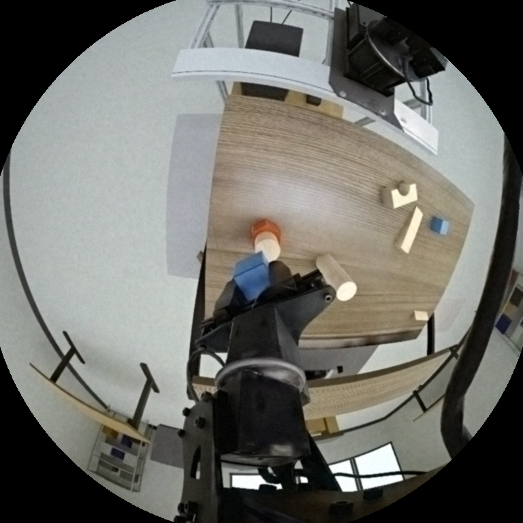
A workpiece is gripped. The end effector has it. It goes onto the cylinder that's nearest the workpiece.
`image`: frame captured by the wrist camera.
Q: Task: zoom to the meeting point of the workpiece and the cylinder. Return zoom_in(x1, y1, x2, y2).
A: zoom_in(210, 200, 310, 300)
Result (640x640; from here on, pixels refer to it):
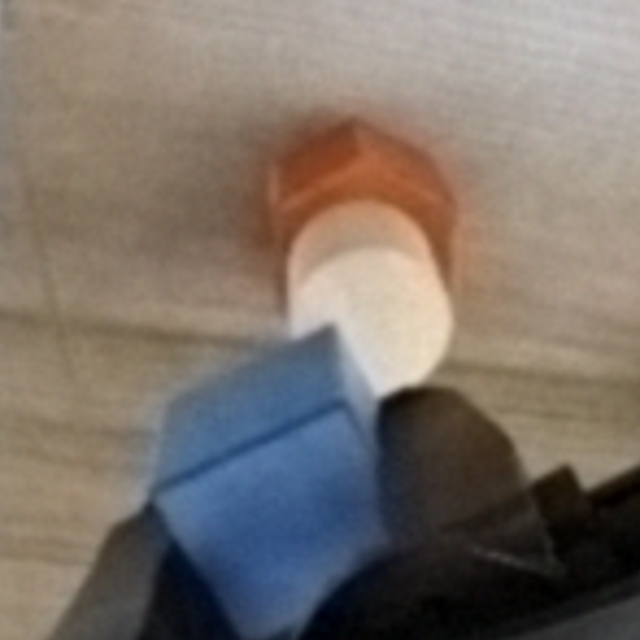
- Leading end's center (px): (288, 436)
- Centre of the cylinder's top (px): (371, 325)
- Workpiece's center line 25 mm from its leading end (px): (292, 516)
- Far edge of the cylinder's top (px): (379, 399)
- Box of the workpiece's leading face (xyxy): [158, 317, 414, 545]
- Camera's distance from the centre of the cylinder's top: 21.4 cm
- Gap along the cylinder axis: 33.5 mm
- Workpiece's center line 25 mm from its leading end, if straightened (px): (291, 519)
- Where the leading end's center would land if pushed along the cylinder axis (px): (285, 352)
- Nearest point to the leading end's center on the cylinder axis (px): (389, 405)
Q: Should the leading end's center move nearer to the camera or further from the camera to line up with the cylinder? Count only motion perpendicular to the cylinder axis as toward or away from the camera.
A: Nearer
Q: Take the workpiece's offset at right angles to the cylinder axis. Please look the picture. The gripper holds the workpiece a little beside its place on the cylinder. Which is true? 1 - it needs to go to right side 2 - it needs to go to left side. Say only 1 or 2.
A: 1
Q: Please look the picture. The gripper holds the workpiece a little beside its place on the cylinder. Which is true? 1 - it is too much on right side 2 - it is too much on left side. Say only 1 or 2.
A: 2
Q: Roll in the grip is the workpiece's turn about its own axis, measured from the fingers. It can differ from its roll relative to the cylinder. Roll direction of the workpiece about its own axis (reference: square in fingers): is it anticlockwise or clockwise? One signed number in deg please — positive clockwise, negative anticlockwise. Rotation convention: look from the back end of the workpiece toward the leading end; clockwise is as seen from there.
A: 1
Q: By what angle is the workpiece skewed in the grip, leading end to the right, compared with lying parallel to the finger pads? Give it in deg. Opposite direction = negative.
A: 0
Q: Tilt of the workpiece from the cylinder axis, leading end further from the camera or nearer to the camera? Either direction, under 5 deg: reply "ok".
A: ok
